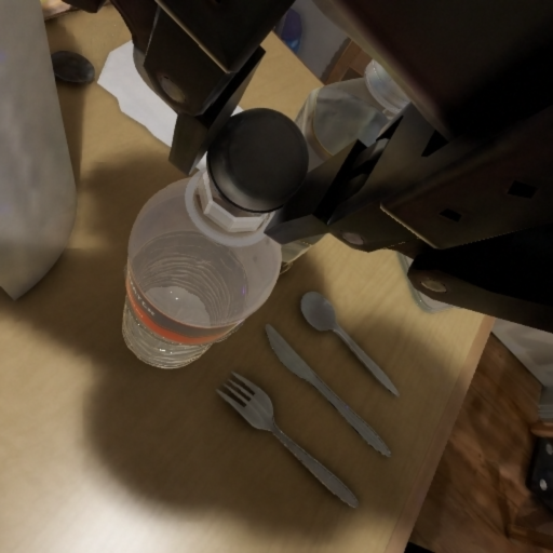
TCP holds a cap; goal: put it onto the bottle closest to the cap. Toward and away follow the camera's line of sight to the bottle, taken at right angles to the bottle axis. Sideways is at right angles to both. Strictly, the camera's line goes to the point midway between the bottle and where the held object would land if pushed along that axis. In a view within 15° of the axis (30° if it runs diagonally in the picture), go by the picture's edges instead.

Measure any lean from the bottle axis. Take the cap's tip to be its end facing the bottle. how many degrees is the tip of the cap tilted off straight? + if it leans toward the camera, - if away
-23.3°
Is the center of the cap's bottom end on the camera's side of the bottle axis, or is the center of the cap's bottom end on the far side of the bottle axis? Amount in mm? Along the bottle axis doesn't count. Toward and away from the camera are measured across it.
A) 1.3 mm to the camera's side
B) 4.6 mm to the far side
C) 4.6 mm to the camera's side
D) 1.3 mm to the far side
B
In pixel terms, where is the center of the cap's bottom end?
(255, 165)
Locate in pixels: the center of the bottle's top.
(241, 188)
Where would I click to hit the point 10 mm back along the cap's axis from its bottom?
(265, 156)
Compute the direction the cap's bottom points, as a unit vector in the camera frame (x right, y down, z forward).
[-0.33, -0.06, 0.94]
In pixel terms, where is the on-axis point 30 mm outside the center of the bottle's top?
(278, 118)
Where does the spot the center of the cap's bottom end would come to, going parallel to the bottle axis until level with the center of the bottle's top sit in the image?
(248, 179)
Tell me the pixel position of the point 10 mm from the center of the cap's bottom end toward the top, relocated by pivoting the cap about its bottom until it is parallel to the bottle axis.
(267, 142)
